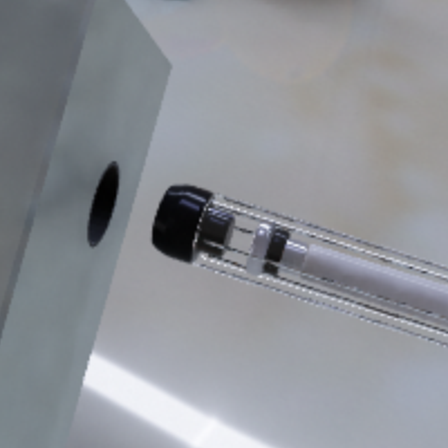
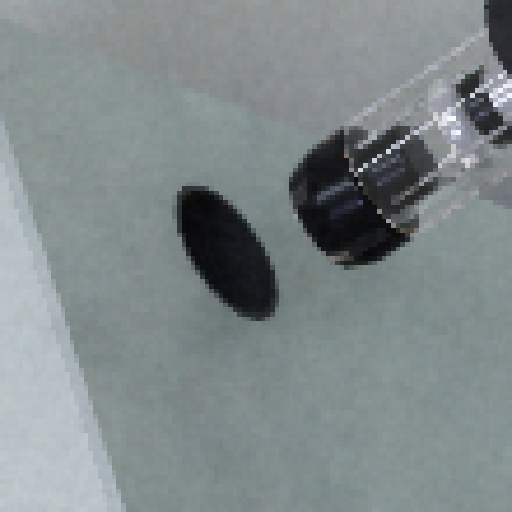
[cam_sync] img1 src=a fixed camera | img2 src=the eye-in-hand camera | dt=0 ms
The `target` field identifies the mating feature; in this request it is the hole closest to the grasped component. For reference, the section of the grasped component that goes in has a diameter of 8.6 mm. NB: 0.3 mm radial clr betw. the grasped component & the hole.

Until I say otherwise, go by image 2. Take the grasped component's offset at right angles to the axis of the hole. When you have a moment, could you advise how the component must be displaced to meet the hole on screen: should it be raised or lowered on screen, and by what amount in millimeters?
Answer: Raised, 2.0 mm
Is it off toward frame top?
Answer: No
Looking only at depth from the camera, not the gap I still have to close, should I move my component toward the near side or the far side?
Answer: Toward the far side.
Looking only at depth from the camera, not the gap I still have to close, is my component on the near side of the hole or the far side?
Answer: It's on the near side.
